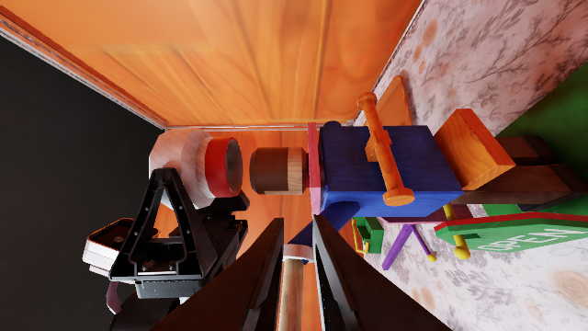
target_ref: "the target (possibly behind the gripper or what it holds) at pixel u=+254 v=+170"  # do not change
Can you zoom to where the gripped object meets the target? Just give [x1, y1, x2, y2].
[170, 80, 290, 200]
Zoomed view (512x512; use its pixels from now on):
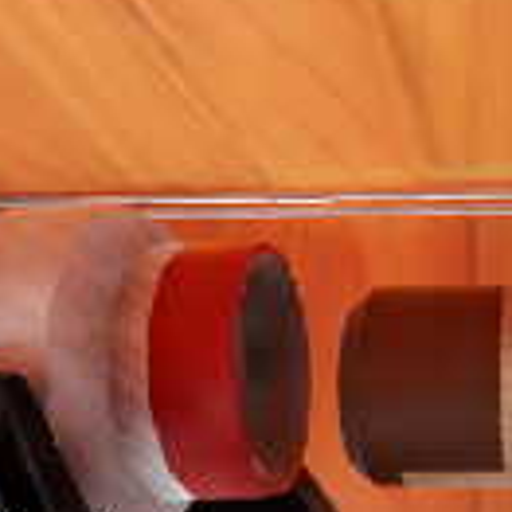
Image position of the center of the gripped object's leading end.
(278, 368)
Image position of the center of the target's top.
(360, 385)
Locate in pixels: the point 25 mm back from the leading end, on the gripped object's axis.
(168, 373)
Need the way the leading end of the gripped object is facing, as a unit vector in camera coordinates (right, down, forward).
[1.00, -0.05, 0.01]
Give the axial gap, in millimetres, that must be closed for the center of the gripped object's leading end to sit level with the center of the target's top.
18.0 mm
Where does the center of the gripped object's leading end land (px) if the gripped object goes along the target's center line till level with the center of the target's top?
(357, 367)
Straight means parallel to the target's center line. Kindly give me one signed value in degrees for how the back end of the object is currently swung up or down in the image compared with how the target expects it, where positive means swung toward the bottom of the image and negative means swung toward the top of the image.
+2°
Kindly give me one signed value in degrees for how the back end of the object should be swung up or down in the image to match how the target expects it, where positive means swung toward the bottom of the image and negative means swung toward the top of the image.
-2°
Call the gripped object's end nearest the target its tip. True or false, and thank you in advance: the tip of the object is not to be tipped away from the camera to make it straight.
True
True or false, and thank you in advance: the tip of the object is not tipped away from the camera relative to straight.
False
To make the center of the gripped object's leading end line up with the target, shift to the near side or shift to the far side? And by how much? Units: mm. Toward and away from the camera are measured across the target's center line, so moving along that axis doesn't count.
Hard to tell from this view: somewhere between 5.0 mm to the near side and 11.0 mm to the far side. A closer look or another angle would help.
